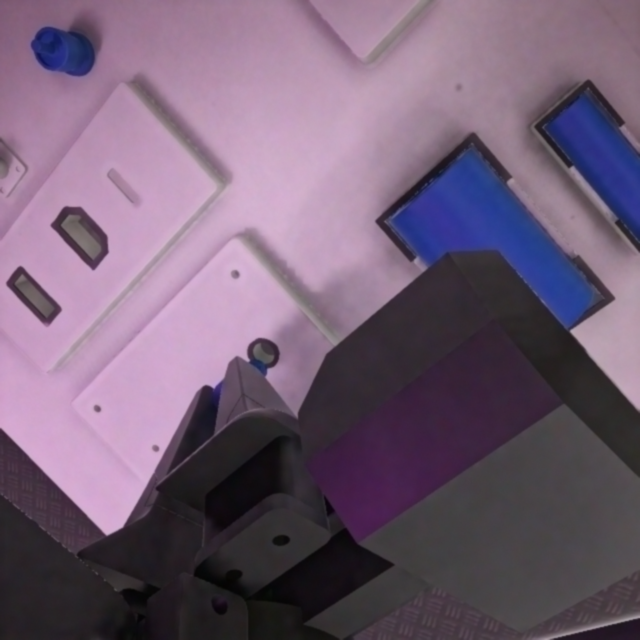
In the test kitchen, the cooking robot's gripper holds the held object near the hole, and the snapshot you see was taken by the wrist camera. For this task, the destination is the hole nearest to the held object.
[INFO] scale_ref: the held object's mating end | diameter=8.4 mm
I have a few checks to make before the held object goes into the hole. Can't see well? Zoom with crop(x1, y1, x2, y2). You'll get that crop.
crop(210, 310, 310, 410)
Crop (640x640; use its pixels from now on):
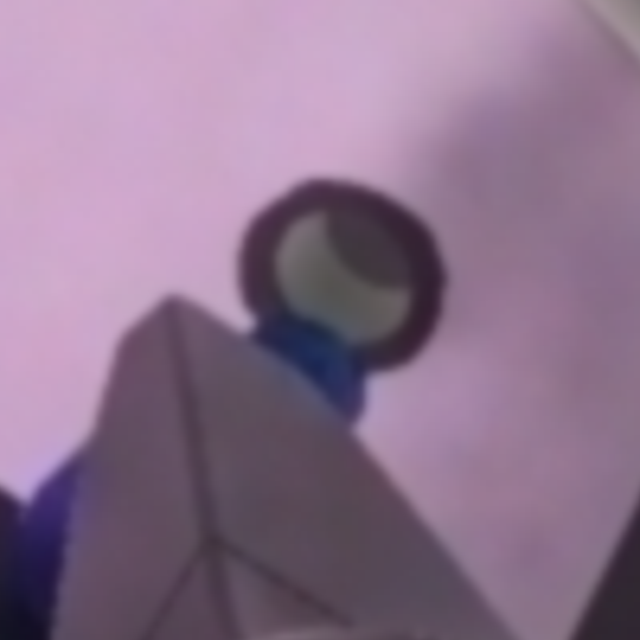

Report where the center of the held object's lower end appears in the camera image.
(299, 380)

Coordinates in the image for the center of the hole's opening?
(341, 280)

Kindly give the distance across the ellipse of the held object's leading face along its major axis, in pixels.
145

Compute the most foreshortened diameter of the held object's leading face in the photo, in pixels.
127

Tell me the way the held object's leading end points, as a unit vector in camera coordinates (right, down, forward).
[0.21, -0.27, 0.94]

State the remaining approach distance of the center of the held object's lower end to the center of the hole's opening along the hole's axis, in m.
0.009 m

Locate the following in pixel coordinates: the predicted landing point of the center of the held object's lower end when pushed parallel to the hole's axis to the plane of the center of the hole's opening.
(346, 326)

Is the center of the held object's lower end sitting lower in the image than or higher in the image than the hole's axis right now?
lower

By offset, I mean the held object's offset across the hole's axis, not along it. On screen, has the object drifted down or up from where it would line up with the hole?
Down

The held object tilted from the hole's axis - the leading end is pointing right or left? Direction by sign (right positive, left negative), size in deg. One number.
-1

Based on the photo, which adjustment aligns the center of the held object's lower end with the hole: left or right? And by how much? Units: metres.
0.000 m
